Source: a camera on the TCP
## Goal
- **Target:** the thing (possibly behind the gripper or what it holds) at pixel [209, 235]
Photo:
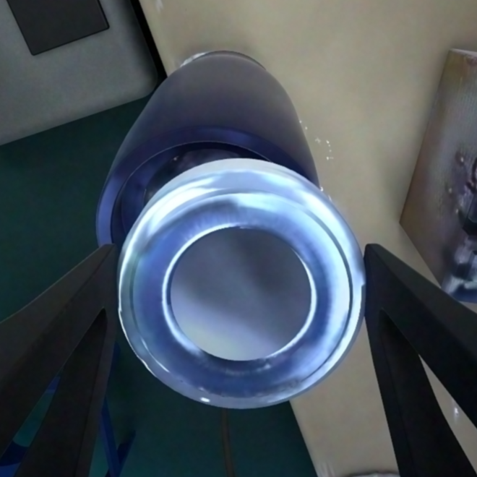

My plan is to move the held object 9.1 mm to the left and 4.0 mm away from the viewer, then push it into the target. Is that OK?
No. Tilt the held object's rear end 10° away from the viewer, pivoting on its leading end. Then make that move, and guide it straight in.
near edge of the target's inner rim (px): [213, 141]
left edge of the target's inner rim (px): [110, 229]
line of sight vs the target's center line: 30°
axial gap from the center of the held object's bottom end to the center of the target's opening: 24.1 mm
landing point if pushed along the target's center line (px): [239, 225]
